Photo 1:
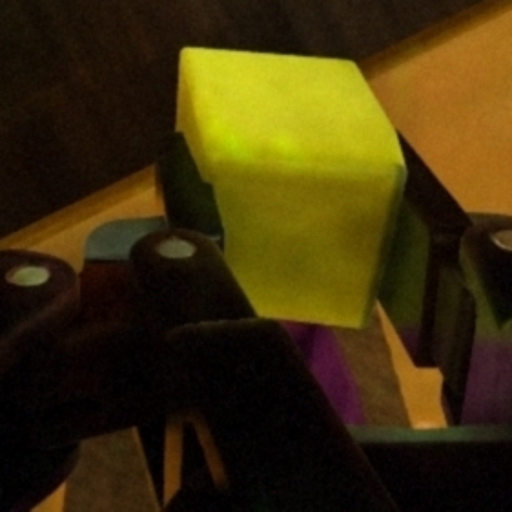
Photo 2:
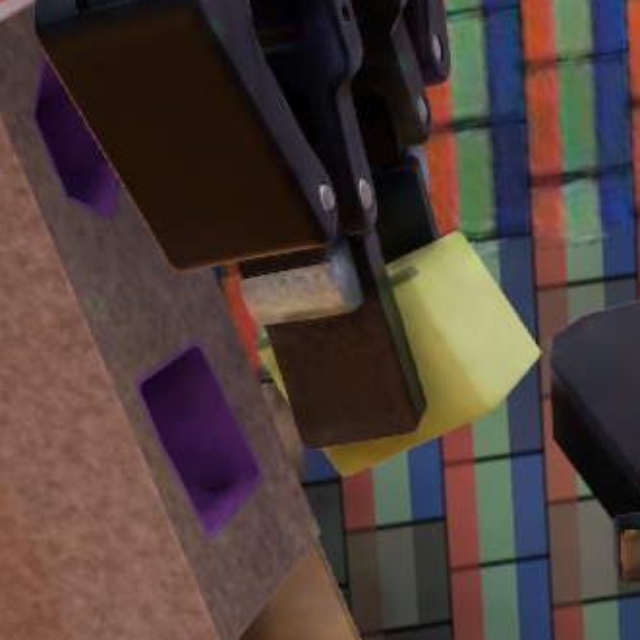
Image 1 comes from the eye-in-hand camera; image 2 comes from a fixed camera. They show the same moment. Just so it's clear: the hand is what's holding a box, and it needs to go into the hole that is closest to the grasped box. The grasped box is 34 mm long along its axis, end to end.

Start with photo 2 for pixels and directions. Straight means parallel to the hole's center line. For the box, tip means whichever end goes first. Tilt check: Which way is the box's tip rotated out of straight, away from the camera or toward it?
The tip is rotated 3.4° away from the camera.

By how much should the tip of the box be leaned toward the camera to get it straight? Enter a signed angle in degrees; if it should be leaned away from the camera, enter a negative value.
3.4°

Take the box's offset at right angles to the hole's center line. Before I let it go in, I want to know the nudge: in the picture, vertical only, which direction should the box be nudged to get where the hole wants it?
Down

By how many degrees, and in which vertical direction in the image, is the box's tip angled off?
7.4° down

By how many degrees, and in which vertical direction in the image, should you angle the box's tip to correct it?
7.4° up

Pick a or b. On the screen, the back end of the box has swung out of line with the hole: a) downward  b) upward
b
